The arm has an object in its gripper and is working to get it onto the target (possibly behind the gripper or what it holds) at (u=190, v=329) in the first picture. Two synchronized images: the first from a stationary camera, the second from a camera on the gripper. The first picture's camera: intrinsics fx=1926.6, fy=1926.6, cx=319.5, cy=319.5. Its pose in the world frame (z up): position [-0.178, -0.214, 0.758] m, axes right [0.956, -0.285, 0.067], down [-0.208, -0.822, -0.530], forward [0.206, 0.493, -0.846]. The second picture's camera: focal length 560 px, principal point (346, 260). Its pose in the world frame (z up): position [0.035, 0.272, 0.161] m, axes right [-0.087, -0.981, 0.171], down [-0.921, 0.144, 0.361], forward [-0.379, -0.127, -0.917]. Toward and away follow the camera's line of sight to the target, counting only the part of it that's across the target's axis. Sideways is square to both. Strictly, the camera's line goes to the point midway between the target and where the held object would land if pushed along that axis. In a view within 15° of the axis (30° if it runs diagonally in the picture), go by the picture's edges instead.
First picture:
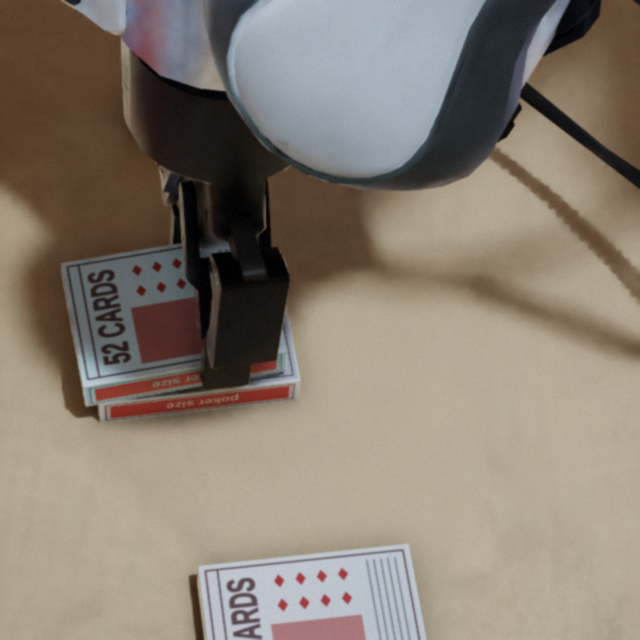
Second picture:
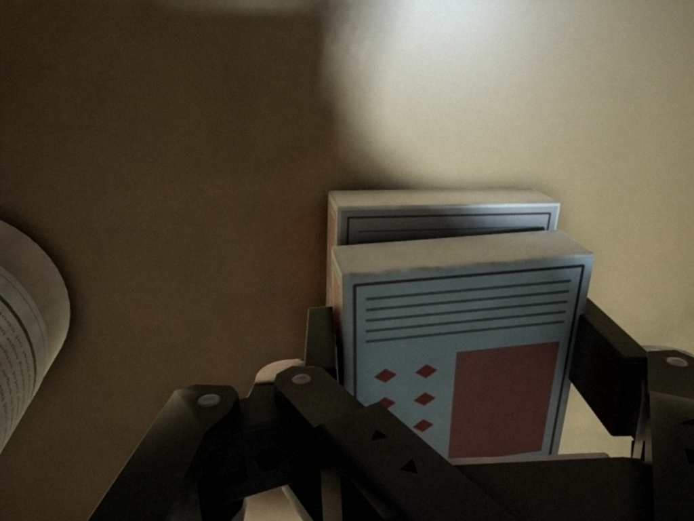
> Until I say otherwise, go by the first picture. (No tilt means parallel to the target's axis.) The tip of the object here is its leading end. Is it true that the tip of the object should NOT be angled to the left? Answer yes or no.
no
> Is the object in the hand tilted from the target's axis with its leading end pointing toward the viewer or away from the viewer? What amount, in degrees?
0.2° away
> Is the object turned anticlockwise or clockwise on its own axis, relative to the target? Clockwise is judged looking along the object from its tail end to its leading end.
Anticlockwise
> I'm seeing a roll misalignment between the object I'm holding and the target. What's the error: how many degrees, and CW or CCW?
2.7° CCW
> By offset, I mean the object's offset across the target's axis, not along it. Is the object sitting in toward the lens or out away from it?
in
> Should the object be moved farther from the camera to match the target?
Yes
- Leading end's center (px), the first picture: (173, 327)
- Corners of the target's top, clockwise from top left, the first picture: (81, 279), (278, 258), (301, 380), (97, 404)
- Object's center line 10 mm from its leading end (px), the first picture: (173, 315)
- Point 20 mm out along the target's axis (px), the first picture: (190, 305)
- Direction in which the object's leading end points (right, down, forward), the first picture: [-0.02, 0.53, 0.85]
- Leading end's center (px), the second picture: (439, 374)
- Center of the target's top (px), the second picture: (439, 347)
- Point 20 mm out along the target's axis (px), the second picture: (462, 384)
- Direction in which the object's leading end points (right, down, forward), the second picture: [-0.17, -0.40, 0.90]
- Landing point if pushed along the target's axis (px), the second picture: (436, 368)
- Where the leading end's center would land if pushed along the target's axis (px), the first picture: (173, 331)
